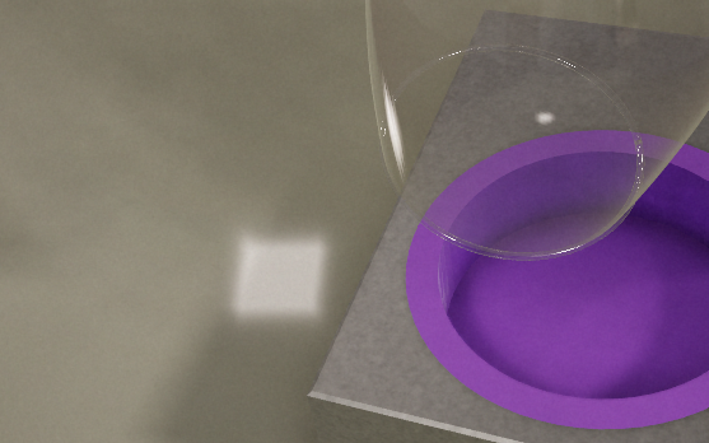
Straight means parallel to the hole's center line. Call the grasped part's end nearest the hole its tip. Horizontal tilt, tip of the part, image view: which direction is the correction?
Right

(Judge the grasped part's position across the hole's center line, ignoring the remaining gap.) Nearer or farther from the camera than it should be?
farther

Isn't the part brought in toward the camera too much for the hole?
No

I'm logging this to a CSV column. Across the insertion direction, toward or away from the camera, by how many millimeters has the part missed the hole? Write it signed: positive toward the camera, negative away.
-19.8

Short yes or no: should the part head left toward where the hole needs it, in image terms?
No

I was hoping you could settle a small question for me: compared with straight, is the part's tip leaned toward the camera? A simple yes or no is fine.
No

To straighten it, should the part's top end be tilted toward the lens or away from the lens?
Away from the lens, 8 degrees.
